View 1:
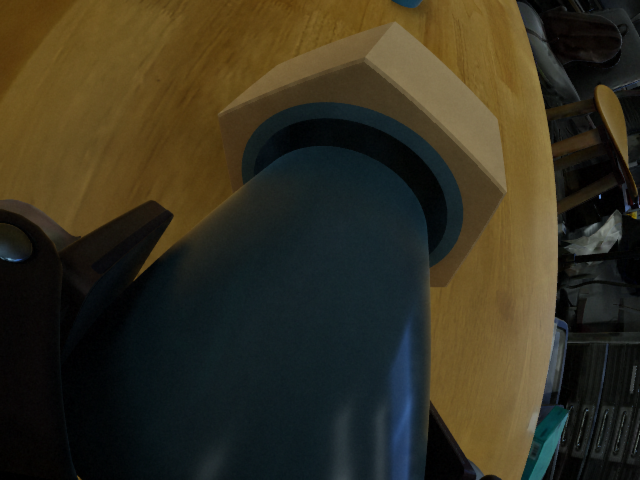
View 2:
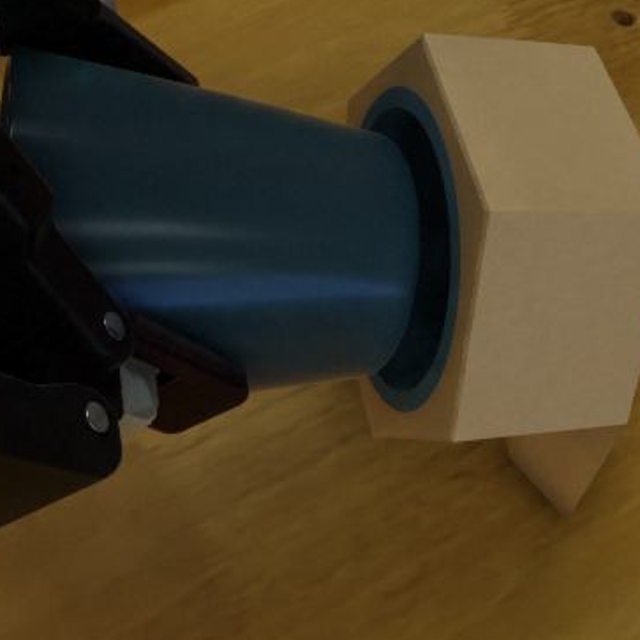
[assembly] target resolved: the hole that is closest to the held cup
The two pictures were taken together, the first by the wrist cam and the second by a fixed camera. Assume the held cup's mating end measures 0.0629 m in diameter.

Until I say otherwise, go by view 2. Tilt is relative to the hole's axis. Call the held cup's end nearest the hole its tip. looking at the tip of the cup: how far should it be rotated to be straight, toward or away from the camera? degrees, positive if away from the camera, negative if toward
-3°

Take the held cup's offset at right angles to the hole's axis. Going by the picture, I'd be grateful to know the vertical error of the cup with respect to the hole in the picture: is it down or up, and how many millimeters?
Down, 1.2 mm

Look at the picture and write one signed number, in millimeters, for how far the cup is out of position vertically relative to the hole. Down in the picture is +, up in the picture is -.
+1.2 mm

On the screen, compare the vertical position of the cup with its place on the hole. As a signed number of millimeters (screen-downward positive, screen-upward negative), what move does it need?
-1.2 mm

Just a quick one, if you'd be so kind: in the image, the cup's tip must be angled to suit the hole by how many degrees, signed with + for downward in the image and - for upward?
-5°

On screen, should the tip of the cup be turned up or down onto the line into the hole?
up

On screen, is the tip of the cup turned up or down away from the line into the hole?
down

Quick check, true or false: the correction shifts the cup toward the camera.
True

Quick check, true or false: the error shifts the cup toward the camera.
False
